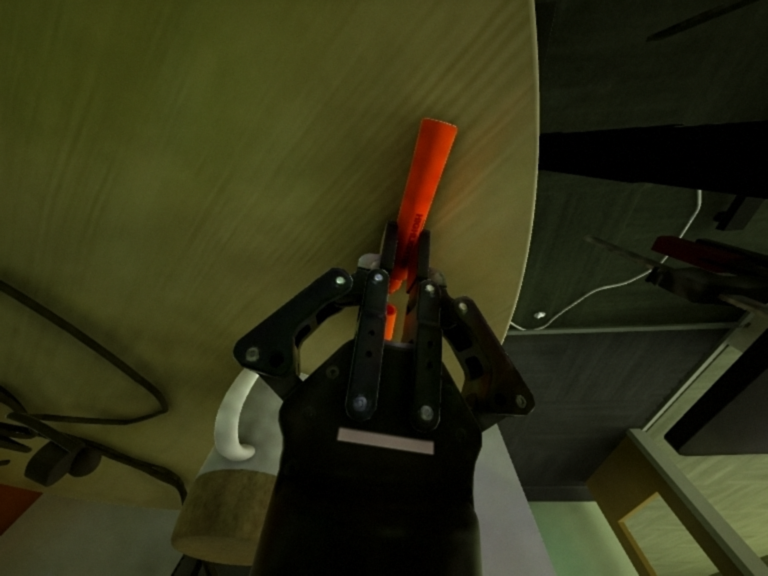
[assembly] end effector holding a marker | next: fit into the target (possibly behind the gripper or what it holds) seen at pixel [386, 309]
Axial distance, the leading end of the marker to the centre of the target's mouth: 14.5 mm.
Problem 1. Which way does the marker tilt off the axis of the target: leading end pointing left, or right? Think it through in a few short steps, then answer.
Leading end at (388, 295)
50 mm back along its center line: (407, 230)
If it were straight, that would be at (398, 228)
The difference has a component of 9.3 px right
At about 1.6 px/mm, that's 9.3 / 1.6 = 5.8 mm
Its tail end leans asin(5.8 / 50) = 7° that way, so its leading end points left
So: Left

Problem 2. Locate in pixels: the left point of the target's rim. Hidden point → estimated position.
(378, 308)

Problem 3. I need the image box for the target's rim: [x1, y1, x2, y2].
[378, 304, 394, 314]

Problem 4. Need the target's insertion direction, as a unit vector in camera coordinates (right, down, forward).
[-0.12, 0.85, 0.52]

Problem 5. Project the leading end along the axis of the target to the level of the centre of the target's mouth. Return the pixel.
(386, 310)

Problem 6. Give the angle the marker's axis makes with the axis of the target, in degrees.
7 degrees
